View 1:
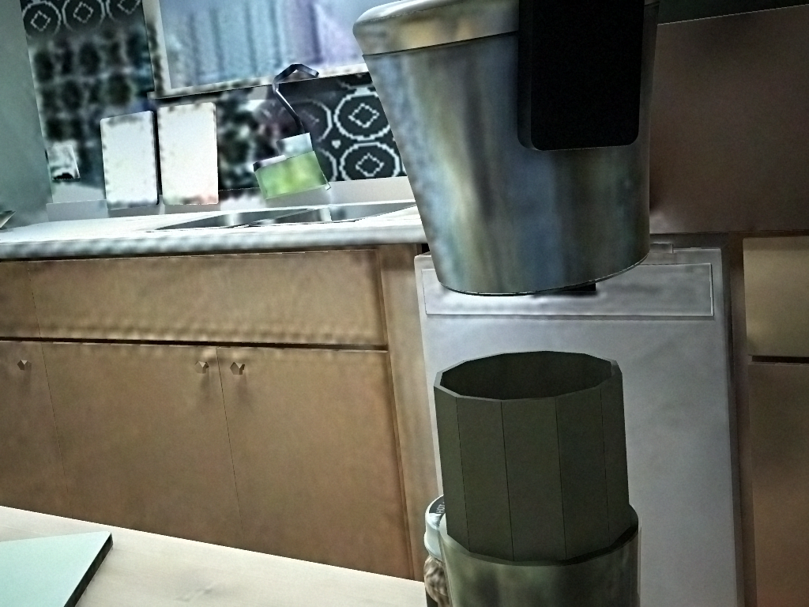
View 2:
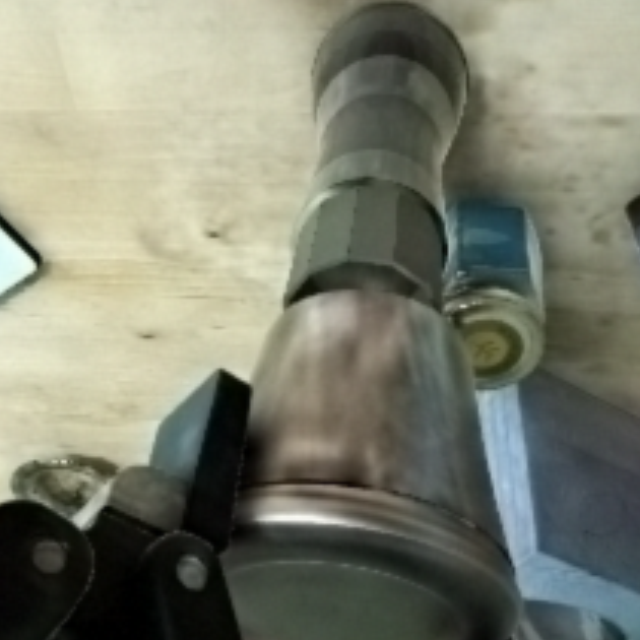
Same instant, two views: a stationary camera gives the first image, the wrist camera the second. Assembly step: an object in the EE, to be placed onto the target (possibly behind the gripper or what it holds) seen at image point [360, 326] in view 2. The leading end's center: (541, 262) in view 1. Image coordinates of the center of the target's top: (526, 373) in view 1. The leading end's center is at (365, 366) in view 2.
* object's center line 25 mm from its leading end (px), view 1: (526, 154)
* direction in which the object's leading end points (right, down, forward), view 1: [0.18, 0.94, 0.28]
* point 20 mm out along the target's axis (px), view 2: (354, 376)
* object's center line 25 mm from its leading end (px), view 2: (354, 454)
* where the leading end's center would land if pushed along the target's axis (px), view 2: (371, 304)
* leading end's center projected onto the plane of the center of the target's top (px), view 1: (548, 365)
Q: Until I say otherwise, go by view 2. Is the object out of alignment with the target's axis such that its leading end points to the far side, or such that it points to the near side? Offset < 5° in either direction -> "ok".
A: near side
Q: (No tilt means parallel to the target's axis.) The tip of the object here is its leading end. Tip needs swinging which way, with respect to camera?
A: Away from the camera.
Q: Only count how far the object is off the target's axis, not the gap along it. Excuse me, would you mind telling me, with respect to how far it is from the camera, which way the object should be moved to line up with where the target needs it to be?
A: Farther from the camera
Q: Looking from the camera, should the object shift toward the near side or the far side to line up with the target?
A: Far side
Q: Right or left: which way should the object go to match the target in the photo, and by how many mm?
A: Left, 2 mm
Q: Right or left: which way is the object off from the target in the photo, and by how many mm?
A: Right, 2 mm
